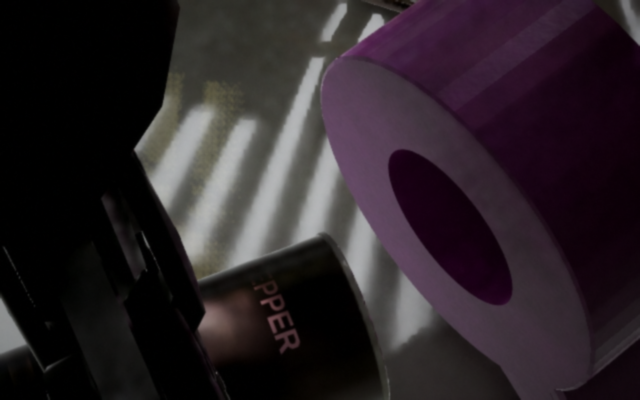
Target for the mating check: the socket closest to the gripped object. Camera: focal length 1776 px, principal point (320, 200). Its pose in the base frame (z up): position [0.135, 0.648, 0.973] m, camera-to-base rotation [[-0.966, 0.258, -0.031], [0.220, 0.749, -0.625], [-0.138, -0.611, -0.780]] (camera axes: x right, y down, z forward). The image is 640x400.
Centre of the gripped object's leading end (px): (355, 317)
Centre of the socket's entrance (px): (449, 228)
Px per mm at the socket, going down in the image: 4.3
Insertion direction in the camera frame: [0.77, -0.56, 0.31]
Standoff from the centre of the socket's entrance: 28.4 mm
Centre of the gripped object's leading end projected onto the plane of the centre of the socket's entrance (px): (444, 248)
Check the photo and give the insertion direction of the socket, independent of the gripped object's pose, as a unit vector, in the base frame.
[-0.90, -0.45, 0.00]
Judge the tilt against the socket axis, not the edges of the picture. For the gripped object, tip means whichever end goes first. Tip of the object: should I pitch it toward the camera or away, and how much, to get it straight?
Away, 7°
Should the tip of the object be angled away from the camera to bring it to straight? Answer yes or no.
yes
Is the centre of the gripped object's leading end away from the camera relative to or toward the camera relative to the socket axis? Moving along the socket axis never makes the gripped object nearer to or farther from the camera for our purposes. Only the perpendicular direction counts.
Away
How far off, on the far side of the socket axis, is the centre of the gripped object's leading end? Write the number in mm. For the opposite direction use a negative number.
10.9
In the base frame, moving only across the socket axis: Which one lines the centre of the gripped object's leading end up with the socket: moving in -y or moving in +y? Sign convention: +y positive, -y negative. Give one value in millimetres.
2.5
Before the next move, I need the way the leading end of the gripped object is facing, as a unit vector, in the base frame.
[-0.99, -0.15, -0.05]
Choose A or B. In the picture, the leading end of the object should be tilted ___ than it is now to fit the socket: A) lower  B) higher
B
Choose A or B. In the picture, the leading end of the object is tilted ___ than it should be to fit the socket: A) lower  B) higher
A
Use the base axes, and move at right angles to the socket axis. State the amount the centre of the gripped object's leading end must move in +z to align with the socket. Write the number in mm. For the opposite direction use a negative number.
11.0
